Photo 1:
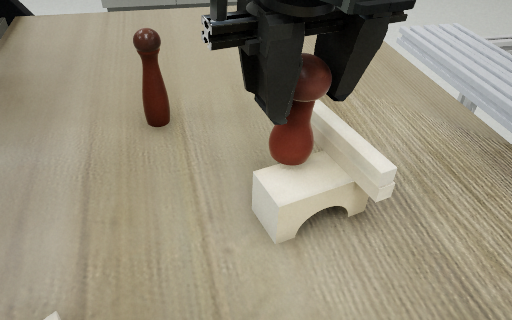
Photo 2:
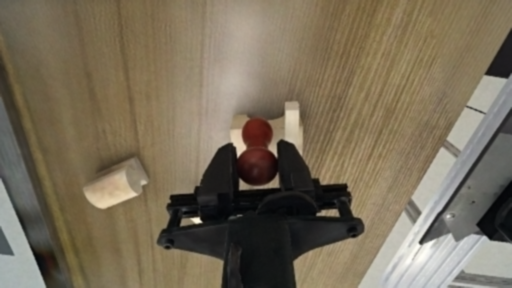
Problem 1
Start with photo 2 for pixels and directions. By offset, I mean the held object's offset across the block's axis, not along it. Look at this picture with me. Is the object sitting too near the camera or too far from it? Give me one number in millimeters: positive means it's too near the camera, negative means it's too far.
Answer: +16 mm

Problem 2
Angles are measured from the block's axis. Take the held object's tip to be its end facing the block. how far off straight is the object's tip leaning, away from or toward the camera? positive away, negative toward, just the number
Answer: -4.0°

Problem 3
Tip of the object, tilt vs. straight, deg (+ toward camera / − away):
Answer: 4.0°

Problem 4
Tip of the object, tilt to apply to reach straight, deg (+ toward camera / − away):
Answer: -4.0°
